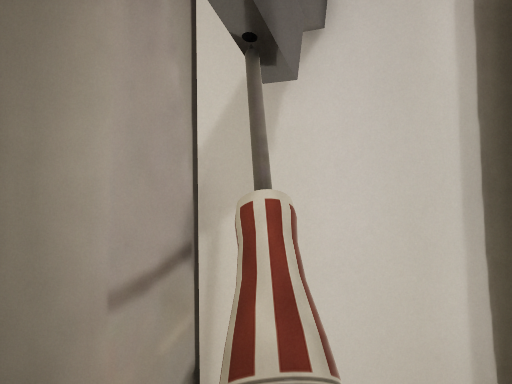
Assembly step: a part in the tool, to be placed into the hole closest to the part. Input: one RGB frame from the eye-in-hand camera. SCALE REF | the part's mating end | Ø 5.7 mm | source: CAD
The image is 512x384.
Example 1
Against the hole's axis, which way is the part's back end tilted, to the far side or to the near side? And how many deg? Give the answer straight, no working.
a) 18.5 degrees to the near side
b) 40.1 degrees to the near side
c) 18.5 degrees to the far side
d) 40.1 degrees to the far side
a
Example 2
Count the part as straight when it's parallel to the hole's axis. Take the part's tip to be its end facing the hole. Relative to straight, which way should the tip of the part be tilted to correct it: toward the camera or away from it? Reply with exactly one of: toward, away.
toward
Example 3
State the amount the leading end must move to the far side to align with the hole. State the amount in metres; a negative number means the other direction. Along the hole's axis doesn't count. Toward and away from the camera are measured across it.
-0.0031
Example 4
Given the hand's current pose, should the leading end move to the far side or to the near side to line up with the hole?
Near side
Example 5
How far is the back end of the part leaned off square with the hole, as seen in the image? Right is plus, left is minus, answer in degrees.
8.0°
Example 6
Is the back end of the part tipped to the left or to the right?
right
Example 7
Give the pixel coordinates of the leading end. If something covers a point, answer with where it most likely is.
x=251, y=43
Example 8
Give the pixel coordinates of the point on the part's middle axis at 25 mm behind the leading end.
x=254, y=85
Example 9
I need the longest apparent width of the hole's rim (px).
16 px
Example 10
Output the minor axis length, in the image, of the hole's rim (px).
10 px
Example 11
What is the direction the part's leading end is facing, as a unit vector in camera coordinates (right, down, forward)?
[-0.05, -0.81, 0.59]
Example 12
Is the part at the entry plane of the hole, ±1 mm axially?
Yes
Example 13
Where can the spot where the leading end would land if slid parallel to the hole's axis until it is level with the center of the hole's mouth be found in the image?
x=251, y=42
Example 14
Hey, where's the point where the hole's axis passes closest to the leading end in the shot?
x=249, y=38
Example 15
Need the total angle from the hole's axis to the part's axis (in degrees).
20.1 degrees
